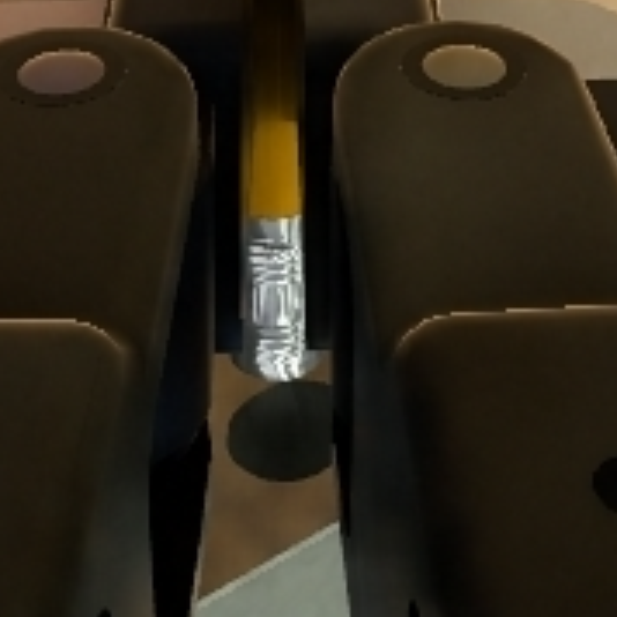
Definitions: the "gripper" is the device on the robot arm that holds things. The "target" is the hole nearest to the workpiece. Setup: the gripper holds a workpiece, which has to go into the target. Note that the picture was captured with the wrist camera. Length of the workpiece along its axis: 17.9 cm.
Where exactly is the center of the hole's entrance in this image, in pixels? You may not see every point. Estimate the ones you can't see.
(291, 428)
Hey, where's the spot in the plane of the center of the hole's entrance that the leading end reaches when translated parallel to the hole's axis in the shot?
(287, 393)
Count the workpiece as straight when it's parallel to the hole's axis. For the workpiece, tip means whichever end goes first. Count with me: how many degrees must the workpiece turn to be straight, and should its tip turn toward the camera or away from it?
6 degrees, away from the camera.
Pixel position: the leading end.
(276, 354)
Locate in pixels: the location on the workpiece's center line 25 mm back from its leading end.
(271, 83)
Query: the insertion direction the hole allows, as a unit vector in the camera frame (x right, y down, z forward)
[0.13, 0.78, 0.61]
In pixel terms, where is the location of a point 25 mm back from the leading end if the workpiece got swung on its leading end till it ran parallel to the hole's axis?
(212, 115)
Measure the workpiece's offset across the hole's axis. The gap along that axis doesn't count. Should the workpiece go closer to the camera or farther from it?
Closer
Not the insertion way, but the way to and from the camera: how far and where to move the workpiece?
3.8 mm closer to the camera
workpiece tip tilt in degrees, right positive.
-11
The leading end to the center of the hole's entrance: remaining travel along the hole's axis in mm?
4.8 mm
